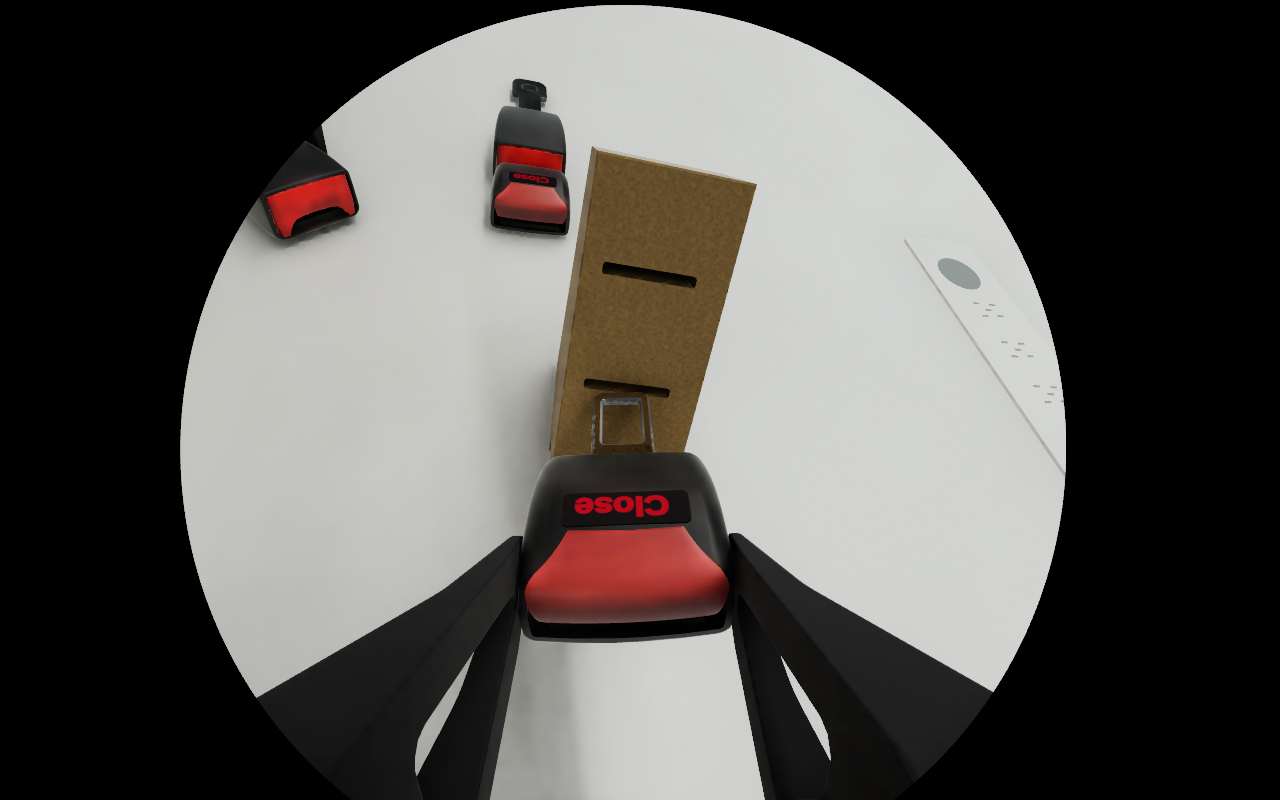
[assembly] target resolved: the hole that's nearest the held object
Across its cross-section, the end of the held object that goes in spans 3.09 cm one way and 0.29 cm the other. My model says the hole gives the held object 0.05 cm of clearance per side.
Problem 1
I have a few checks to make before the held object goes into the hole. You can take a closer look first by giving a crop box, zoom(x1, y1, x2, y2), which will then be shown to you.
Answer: zoom(430, 280, 850, 700)
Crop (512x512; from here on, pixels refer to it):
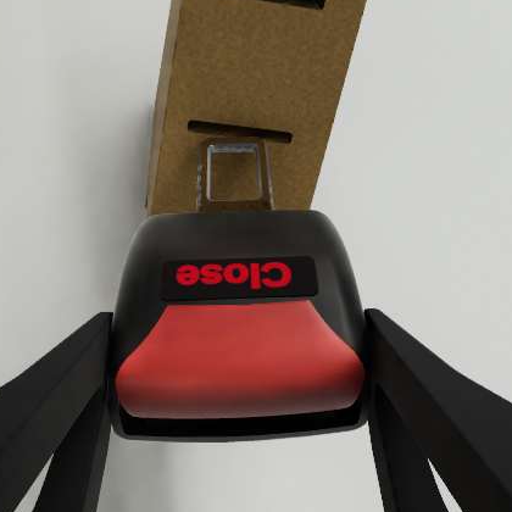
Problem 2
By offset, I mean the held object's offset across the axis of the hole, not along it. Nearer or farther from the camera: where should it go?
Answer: nearer
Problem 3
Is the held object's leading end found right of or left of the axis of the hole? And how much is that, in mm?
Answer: 2.7 mm left
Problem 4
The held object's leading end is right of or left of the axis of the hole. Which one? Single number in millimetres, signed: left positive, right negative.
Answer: 2.7
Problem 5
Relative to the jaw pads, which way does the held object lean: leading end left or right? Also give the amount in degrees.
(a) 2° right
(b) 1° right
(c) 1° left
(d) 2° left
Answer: d
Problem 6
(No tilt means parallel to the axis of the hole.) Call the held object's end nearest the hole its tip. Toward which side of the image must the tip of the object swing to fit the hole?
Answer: Left
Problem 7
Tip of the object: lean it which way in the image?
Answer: Left
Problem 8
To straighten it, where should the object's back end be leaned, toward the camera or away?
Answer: It should be leaned toward the camera.
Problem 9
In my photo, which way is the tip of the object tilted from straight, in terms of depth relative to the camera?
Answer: Toward the camera
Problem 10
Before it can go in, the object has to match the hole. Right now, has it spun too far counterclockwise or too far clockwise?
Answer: counterclockwise
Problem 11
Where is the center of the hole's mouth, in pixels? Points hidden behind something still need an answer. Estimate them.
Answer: x=240, y=132
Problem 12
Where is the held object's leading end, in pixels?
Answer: x=232, y=139
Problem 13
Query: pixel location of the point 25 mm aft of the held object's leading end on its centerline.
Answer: x=234, y=195
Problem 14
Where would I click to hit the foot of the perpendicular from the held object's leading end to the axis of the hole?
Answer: x=241, y=135
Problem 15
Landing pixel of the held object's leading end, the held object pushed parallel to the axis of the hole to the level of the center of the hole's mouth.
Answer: x=232, y=135
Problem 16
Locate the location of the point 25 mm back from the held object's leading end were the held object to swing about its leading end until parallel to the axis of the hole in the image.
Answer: x=241, y=182
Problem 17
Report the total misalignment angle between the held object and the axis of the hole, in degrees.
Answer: 10
